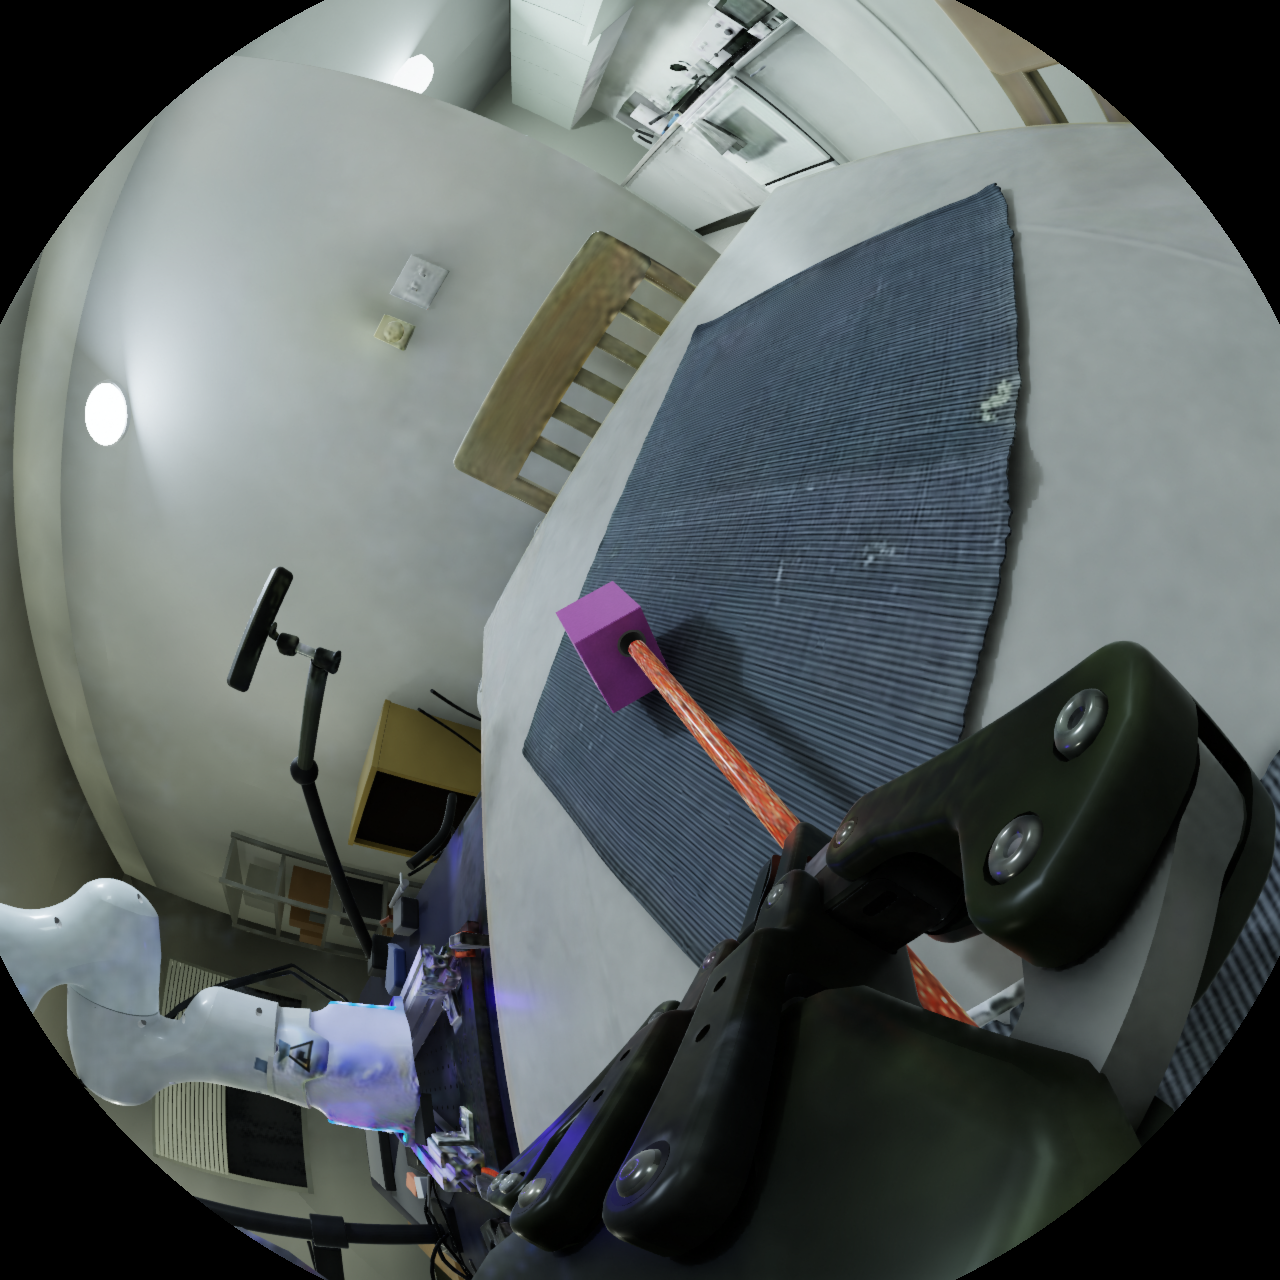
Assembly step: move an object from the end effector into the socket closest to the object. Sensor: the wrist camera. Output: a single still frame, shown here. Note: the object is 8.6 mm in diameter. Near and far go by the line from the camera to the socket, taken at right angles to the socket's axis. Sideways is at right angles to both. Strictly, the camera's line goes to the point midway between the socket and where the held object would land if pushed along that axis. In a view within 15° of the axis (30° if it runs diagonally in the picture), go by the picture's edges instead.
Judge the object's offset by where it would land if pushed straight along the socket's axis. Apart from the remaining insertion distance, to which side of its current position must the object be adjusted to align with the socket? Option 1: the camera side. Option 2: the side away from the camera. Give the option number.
2
